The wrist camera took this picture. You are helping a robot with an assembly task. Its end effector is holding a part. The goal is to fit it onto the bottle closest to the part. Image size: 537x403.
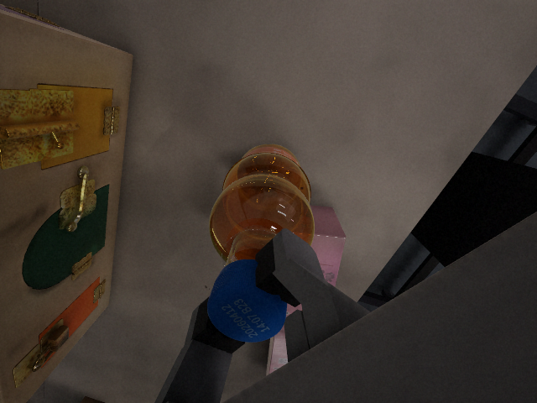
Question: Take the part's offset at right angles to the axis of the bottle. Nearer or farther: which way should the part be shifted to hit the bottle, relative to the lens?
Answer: Nearer
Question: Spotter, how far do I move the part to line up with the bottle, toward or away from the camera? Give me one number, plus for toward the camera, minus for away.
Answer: +1.9 mm
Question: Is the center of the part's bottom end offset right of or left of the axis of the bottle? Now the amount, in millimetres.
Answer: Left, 0.3 mm
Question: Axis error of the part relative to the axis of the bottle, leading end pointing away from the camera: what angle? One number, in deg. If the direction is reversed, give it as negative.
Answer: -1
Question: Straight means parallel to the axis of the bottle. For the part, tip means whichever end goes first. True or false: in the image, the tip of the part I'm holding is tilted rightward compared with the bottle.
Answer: True
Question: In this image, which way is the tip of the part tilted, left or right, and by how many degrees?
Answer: Right, 3 degrees
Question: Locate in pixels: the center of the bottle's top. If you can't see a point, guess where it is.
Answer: (256, 265)
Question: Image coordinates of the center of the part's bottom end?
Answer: (252, 287)
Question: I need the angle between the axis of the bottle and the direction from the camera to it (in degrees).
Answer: 39 degrees
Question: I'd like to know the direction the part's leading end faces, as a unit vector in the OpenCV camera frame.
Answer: [0.11, -0.39, 0.91]
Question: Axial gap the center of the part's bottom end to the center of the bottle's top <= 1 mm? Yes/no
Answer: No
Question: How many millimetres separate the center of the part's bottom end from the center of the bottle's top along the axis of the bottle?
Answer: 11.3 mm
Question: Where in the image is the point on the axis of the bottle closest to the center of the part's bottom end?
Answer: (253, 283)
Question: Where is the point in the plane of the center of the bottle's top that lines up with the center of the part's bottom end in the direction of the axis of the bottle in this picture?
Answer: (254, 268)
